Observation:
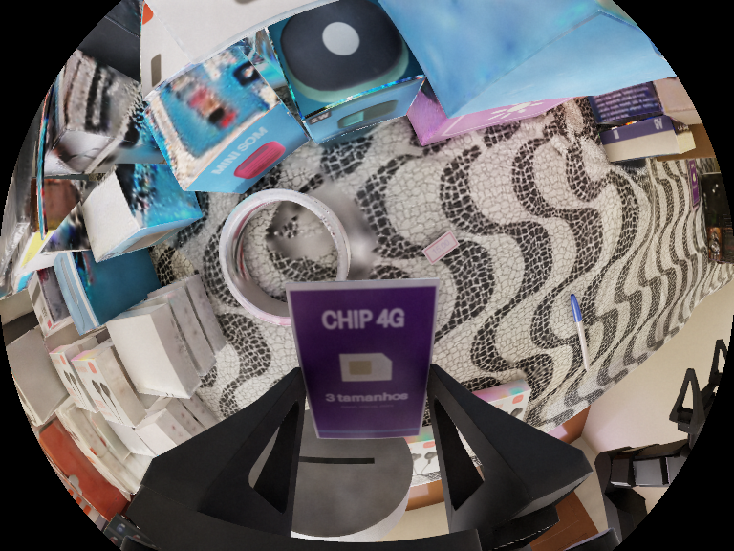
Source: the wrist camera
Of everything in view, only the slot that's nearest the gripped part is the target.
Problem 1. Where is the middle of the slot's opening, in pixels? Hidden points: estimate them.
(326, 460)
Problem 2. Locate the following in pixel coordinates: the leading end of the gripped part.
(368, 437)
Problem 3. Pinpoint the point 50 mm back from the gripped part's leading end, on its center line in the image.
(365, 371)
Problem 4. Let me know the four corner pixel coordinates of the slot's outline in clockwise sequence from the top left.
(281, 454), (374, 457), (374, 463), (280, 459)
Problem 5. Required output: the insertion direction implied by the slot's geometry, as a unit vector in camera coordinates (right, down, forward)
[0.04, 0.97, 0.25]
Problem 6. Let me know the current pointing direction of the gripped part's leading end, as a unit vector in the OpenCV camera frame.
[0.03, 0.95, 0.31]
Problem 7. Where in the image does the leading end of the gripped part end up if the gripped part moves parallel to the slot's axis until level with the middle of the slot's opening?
(370, 462)
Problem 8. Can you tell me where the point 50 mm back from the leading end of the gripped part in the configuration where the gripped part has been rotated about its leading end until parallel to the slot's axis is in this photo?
(364, 366)
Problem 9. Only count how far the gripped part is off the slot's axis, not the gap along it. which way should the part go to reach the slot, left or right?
left
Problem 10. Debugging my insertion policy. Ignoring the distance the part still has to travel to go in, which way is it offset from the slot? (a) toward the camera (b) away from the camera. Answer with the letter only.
a
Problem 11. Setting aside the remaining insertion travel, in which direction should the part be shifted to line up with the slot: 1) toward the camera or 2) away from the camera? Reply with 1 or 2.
2
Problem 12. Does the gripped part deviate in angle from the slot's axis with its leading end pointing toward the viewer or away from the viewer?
away
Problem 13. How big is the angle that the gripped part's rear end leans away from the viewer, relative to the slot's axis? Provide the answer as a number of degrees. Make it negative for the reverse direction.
-4
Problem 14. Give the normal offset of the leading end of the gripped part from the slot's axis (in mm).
27.3 mm
